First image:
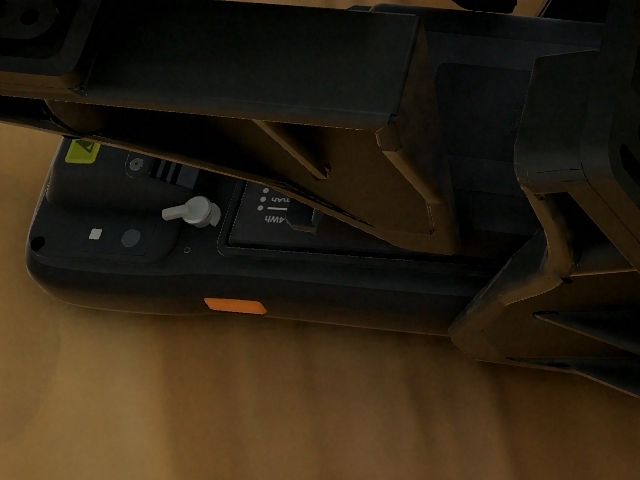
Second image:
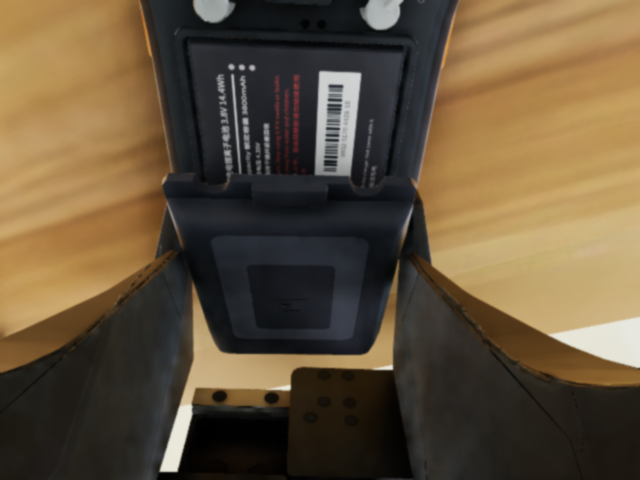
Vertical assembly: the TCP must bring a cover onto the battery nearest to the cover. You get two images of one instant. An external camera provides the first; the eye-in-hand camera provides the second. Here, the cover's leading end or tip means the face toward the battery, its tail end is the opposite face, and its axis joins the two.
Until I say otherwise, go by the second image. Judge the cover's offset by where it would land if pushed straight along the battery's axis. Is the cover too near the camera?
No
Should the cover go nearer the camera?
Yes
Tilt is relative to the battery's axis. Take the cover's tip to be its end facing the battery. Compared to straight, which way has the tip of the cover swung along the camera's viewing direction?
Toward the camera
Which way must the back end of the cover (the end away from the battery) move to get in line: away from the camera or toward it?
Toward it
